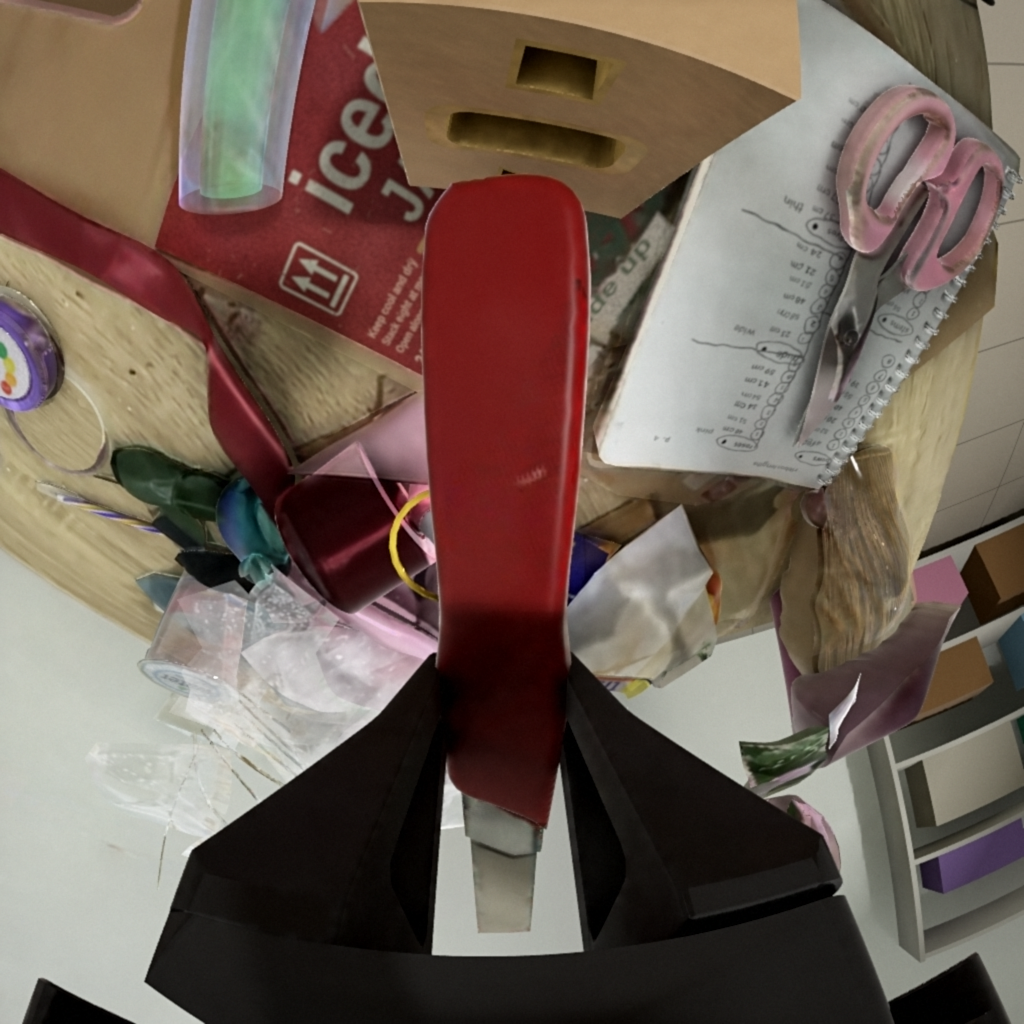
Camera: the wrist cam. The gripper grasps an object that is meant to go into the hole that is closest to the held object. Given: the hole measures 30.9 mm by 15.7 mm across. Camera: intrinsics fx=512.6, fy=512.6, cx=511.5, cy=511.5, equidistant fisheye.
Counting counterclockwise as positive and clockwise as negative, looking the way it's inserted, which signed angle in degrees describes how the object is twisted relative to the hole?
16.7°
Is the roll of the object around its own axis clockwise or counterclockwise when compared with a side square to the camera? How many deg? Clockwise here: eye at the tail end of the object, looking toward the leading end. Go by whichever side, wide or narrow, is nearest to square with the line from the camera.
11.3 deg counterclockwise
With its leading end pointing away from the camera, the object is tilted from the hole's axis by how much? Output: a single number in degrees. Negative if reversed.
0.9
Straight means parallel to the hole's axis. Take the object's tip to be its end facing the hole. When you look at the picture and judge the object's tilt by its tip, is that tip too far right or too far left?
The tip is too far left.
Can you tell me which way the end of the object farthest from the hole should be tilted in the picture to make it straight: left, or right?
Left
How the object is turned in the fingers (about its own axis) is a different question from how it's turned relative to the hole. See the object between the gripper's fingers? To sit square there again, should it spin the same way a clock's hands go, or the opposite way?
It should spin the same way as a clock's hands, by 12.6°.
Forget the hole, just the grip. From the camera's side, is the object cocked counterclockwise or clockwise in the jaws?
counterclockwise
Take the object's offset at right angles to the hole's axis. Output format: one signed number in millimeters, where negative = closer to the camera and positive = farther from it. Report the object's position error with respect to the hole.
0.9
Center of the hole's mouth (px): (534, 140)
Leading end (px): (507, 181)
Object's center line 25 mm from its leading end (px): (506, 317)
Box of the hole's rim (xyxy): [445, 109, 632, 171]
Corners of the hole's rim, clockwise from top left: (445, 109), (632, 143), (606, 171), (446, 144)
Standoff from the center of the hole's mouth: 8.7 mm
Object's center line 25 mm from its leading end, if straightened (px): (487, 316)
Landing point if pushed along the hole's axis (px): (514, 139)
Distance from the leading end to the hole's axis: 3.6 mm
